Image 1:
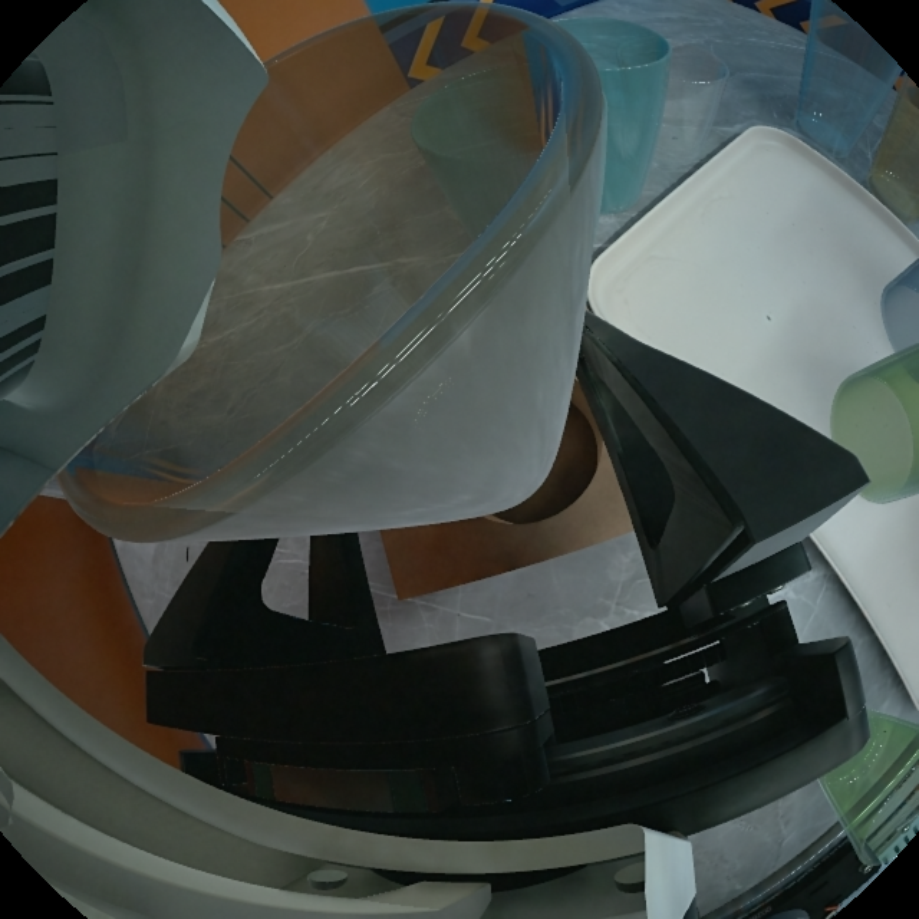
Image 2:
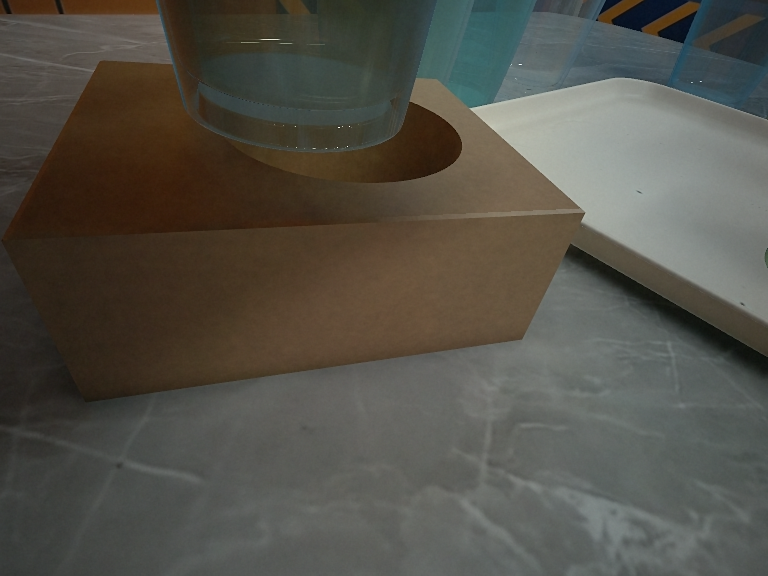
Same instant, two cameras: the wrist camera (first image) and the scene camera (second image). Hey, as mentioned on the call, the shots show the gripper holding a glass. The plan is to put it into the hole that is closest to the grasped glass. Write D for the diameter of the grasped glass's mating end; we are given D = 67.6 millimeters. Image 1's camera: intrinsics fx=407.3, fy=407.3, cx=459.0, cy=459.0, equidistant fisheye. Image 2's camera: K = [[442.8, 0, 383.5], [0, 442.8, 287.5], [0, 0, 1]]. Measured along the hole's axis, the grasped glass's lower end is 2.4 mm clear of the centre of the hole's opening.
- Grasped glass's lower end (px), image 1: (484, 440)
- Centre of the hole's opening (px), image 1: (517, 438)
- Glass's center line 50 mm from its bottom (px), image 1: (447, 400)
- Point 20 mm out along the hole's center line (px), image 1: (509, 426)
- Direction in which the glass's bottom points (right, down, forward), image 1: [0.27, 0.19, 0.94]
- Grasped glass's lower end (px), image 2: (298, 110)
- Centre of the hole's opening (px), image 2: (344, 124)
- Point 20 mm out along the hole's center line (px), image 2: (350, 48)
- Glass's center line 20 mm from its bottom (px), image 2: (299, 30)
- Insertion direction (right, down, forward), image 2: [-0.13, 0.75, 0.65]
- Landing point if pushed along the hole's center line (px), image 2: (298, 118)
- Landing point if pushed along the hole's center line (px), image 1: (485, 441)
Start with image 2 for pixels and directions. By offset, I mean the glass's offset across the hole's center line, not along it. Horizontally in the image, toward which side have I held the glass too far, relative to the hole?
The left.
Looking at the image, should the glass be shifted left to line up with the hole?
No
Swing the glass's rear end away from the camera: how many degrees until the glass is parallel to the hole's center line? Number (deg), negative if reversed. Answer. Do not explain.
-1
